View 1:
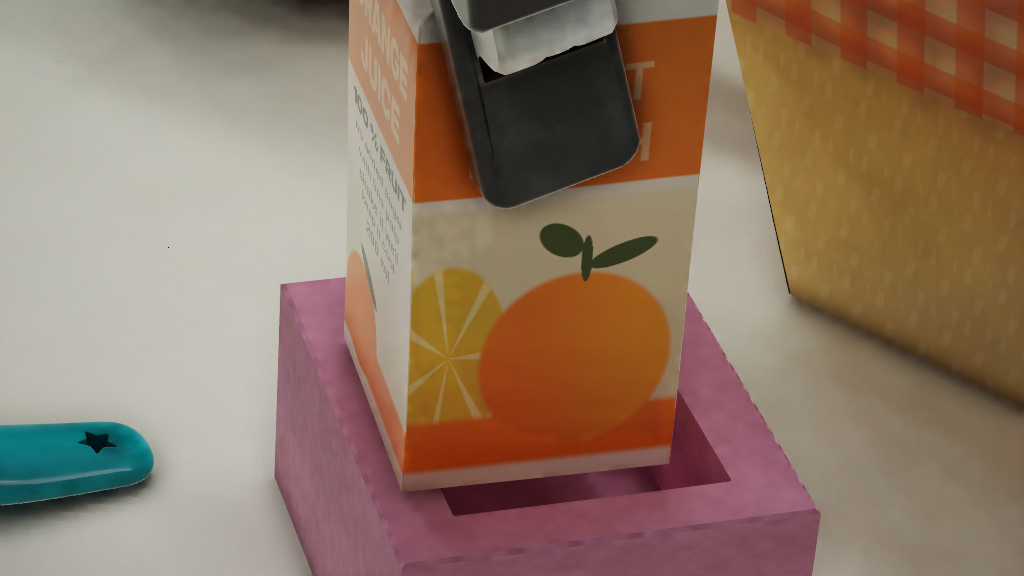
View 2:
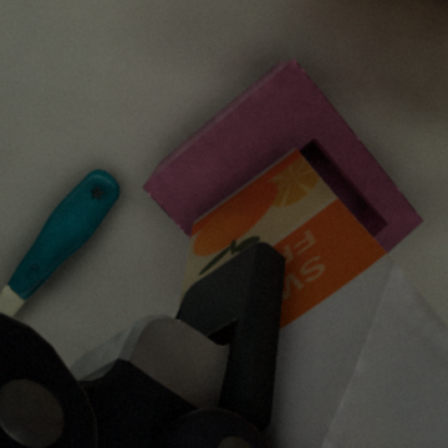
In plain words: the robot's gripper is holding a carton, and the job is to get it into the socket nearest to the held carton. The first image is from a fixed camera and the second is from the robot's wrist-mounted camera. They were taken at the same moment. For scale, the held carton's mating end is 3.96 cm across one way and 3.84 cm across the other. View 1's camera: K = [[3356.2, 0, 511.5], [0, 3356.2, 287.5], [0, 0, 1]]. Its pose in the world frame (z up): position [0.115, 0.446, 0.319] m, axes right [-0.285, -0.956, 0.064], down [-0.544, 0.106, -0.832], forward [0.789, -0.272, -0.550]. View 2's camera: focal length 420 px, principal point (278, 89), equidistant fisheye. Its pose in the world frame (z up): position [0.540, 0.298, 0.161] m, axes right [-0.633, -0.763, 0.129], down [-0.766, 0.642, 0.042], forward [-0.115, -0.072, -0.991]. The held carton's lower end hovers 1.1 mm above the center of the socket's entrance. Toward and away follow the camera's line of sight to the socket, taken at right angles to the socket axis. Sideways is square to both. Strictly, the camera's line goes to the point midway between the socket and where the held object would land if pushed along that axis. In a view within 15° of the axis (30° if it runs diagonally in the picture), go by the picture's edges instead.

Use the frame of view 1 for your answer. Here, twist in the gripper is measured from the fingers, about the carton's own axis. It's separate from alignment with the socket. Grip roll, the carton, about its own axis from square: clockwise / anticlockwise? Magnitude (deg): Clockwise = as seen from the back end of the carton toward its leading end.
Clockwise, 6°

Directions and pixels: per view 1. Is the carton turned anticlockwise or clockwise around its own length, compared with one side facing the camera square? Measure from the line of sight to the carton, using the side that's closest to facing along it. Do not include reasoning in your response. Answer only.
Anticlockwise

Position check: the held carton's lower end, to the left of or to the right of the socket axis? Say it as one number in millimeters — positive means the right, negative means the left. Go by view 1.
-7

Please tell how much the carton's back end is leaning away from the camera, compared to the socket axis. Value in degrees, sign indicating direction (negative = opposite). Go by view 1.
-2

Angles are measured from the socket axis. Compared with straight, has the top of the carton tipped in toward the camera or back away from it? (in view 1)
It has tipped 2 degrees in toward the camera.

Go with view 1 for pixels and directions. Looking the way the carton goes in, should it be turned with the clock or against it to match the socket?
Against it

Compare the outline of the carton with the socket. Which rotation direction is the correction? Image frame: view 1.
Counterclockwise

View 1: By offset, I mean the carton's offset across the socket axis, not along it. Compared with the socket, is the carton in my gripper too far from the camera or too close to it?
It's too far from the camera.

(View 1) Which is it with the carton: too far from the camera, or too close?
Too far from the camera, 2 mm.
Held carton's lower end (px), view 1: (503, 398)
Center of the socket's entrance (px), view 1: (550, 416)
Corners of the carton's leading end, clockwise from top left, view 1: (343, 334), (597, 309), (669, 464), (400, 494)
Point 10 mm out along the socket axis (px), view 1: (555, 359)
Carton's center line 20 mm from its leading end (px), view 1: (511, 285)
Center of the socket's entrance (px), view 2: (303, 224)
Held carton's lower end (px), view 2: (281, 228)
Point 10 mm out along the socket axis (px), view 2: (310, 236)
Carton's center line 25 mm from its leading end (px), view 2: (295, 265)
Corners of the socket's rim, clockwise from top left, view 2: (212, 221), (314, 135), (388, 224), (293, 302)
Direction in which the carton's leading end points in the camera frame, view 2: [-0.14, -0.07, 0.99]
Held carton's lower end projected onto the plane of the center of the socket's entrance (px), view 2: (280, 227)
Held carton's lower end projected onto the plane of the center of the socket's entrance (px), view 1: (502, 404)
